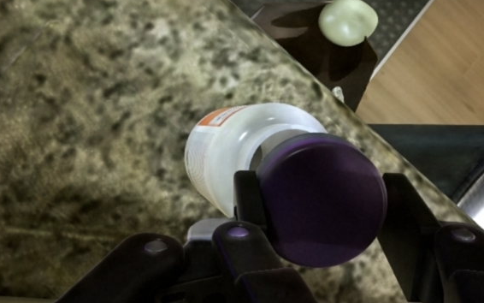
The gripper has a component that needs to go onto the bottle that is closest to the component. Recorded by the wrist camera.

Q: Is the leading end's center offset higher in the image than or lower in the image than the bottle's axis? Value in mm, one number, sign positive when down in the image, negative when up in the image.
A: 3.6

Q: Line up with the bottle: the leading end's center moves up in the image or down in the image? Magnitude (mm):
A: Up, 3.6 mm

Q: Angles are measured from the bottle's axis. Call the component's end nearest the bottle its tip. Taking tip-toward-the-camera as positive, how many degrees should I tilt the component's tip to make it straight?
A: 5.3 degrees

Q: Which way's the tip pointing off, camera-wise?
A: Away from the camera.

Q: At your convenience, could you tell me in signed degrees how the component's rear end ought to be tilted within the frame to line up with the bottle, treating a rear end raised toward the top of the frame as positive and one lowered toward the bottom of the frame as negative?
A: +13.9°

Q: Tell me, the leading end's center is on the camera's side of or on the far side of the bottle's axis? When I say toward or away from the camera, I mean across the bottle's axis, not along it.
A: Far side

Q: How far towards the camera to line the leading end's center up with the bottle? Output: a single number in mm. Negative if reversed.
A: 3.6
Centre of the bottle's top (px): (293,174)
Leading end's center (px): (313,193)
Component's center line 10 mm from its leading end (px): (319,204)
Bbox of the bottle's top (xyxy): [244, 124, 340, 224]
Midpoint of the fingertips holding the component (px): (315,199)
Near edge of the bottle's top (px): (246,158)
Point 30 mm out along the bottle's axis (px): (326,184)
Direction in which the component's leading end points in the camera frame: [-0.03, -0.24, 0.97]
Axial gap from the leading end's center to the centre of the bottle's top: 13.6 mm
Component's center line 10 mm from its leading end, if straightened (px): (324,197)
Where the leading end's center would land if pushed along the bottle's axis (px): (299,188)
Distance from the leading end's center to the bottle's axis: 5.1 mm
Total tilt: 14.9°
